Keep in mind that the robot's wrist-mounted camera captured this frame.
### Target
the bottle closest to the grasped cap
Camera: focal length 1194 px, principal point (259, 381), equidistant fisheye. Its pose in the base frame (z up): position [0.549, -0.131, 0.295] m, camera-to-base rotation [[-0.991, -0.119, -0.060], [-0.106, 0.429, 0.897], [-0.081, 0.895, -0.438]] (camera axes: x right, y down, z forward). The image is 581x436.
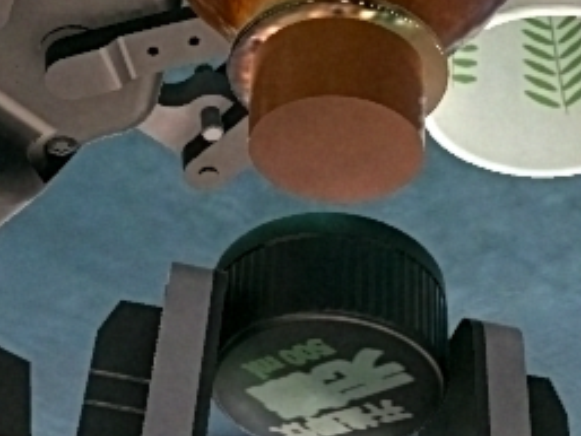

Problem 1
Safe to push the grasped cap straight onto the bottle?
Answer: Not yet. Swing the grasped cap's back end 10° farther from the camera, pivoting on its leading end. Then push it straight on.

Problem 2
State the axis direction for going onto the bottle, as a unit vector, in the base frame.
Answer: [0.00, 0.00, -1.00]

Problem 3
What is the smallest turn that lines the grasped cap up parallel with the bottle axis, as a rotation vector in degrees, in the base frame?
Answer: [-10, -1, 0]

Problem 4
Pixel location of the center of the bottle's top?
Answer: (335, 152)

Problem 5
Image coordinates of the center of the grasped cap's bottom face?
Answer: (328, 292)

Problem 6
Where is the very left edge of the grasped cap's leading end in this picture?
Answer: (212, 286)

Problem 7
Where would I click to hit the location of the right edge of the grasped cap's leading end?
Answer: (445, 299)

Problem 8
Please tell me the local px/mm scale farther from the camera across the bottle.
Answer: 4.2

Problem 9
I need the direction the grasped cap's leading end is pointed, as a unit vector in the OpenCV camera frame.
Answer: [0.07, -0.80, 0.59]

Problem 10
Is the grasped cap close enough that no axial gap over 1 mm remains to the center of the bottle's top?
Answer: No

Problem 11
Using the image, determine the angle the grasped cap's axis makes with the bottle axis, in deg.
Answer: 10°
